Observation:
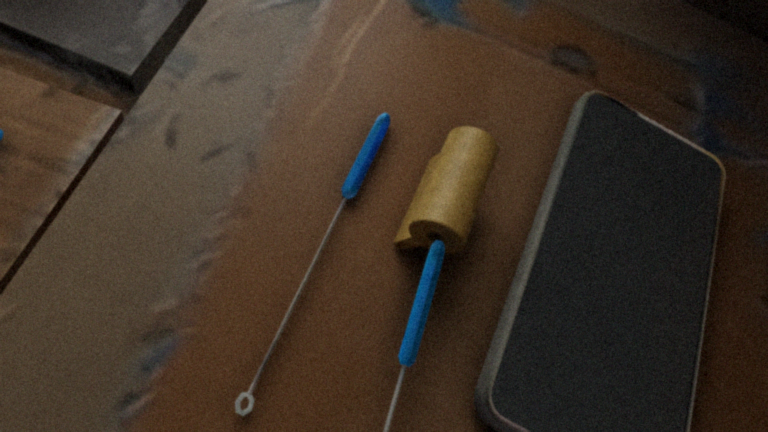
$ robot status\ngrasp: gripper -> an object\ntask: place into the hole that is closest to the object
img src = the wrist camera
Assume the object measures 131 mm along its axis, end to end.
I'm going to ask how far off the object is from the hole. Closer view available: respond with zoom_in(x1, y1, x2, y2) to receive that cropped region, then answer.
zoom_in(380, 200, 480, 300)
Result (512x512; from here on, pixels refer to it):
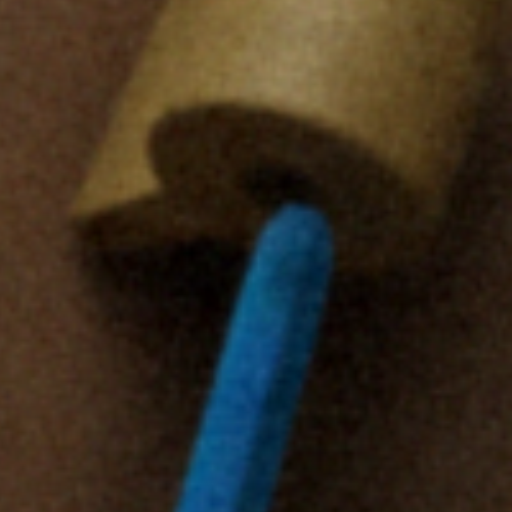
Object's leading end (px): (306,213)
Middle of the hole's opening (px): (285,192)
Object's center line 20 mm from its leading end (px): (231,478)
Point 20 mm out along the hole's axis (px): (187,439)
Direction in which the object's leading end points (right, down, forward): [0.29, -0.86, 0.41]
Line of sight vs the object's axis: 66 degrees
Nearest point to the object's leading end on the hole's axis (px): (282,201)
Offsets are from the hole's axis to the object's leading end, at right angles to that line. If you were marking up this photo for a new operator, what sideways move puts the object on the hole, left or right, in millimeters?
Left, 1.9 mm
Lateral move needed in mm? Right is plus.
-1.9 mm
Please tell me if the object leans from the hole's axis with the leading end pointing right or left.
Left
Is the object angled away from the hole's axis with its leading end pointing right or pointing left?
Left
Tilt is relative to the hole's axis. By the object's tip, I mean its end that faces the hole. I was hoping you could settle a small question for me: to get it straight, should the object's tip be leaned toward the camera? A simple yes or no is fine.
No
